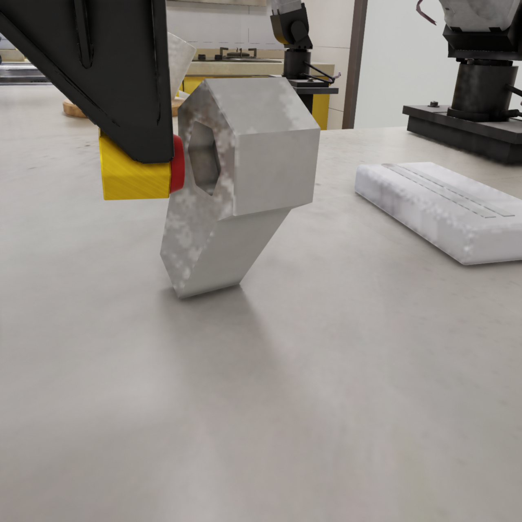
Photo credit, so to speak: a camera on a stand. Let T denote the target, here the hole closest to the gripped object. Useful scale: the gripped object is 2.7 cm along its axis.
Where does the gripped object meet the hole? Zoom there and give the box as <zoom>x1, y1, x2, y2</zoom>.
<zoom>90, 70, 280, 260</zoom>
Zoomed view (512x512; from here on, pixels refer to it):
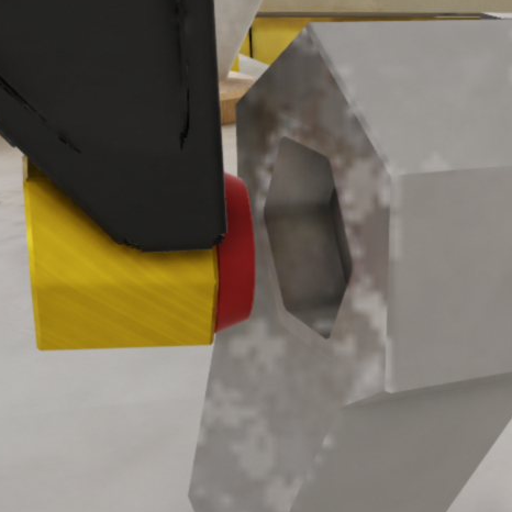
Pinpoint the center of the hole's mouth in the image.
(305, 238)
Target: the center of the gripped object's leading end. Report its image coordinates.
(245, 249)
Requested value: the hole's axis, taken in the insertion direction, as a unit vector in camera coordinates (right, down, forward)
[0.85, -0.20, 0.48]
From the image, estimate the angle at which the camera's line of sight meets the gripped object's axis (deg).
82°
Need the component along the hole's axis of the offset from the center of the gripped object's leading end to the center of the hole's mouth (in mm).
6.8 mm
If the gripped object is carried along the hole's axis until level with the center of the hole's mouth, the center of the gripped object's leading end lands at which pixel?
(292, 244)
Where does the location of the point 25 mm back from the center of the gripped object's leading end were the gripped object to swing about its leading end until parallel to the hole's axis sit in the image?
(54, 270)
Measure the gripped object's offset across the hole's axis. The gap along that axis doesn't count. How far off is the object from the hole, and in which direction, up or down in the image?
0.6 mm down
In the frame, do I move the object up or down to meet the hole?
up
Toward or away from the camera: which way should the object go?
Toward the camera
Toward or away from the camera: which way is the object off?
Away from the camera
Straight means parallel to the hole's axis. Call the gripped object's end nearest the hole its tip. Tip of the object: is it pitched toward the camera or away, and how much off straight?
Toward, 13°
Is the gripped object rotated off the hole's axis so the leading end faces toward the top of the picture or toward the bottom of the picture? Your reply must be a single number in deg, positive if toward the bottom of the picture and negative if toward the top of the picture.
5
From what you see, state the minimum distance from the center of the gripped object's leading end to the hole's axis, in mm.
4.5 mm
